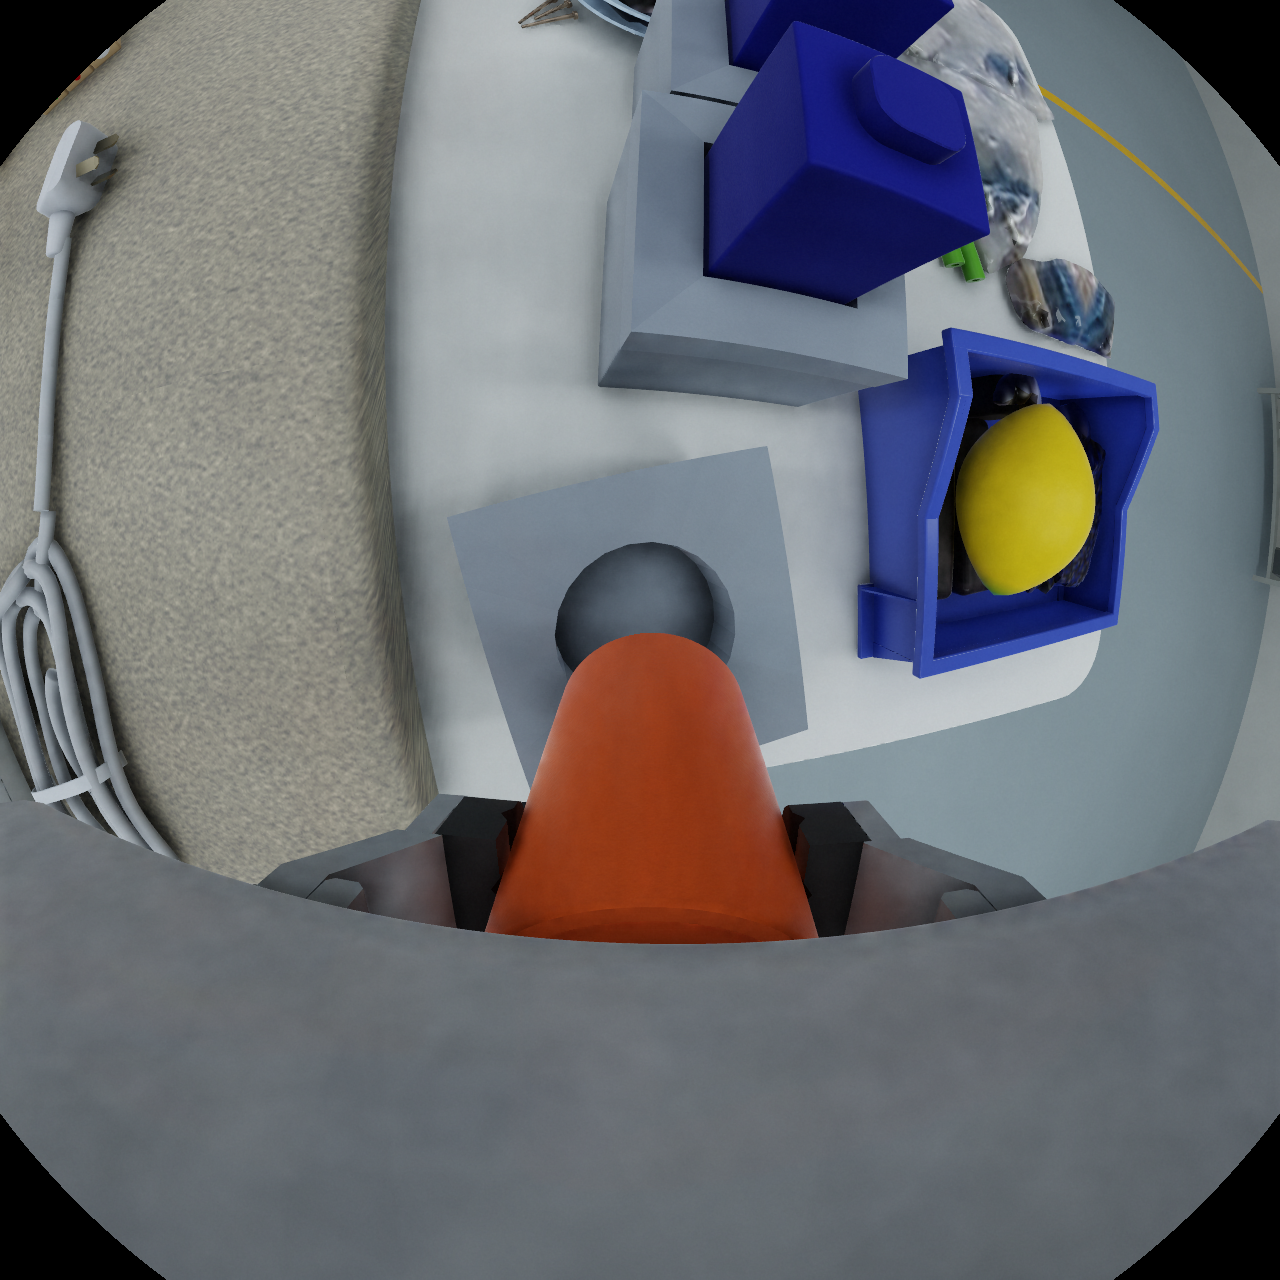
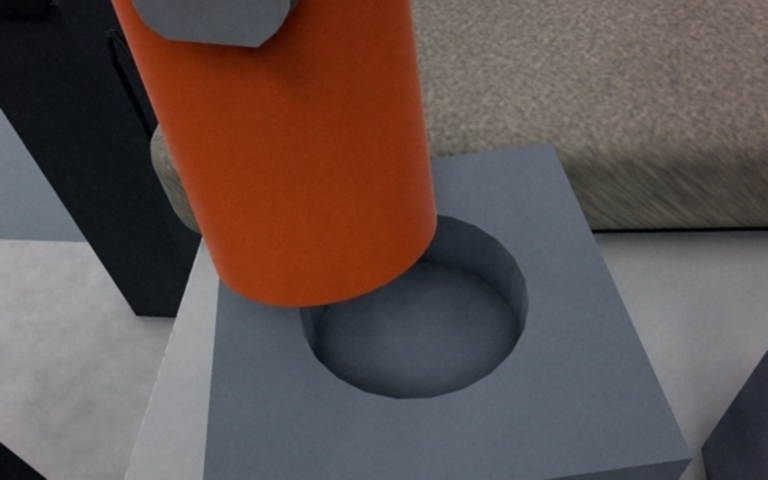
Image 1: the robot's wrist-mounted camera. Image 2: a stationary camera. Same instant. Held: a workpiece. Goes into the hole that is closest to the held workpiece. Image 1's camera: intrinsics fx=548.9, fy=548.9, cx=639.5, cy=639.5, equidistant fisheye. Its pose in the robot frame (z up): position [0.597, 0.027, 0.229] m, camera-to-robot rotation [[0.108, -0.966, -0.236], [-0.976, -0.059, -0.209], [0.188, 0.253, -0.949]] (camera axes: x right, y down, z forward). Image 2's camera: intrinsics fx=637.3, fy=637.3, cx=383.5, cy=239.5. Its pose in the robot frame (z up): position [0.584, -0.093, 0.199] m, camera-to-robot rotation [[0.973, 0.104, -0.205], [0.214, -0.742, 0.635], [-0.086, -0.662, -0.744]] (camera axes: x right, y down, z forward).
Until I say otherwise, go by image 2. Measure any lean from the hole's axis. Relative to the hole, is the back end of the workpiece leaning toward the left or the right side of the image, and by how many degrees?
Toward the left side, 2 degrees

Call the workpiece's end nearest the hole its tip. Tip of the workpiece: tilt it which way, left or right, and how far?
2° to the left

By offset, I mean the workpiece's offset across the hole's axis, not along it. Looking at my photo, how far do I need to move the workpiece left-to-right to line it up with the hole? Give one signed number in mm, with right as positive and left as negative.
+16.9 mm

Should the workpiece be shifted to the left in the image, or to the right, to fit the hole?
It should be shifted to the right.

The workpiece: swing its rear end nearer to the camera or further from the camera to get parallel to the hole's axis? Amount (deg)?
13° nearer

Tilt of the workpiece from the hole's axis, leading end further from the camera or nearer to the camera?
nearer

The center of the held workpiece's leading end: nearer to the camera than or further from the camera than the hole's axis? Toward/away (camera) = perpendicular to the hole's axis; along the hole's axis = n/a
further

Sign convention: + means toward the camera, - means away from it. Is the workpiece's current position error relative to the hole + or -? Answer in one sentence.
The error is -.
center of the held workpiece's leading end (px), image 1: (652, 718)
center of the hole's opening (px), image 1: (648, 634)
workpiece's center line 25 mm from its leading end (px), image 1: (652, 771)
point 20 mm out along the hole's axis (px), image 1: (664, 654)
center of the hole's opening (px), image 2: (412, 295)
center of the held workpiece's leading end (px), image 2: (325, 233)
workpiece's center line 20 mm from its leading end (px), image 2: (305, 151)
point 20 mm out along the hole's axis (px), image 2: (407, 237)
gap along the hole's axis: 18.2 mm
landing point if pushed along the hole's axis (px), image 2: (337, 284)
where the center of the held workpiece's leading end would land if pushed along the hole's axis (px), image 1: (639, 695)

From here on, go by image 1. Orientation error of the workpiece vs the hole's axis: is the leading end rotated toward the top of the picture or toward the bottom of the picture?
up

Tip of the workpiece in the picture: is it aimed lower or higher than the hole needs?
higher

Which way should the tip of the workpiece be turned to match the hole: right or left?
Left

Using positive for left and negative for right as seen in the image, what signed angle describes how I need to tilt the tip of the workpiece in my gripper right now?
12°
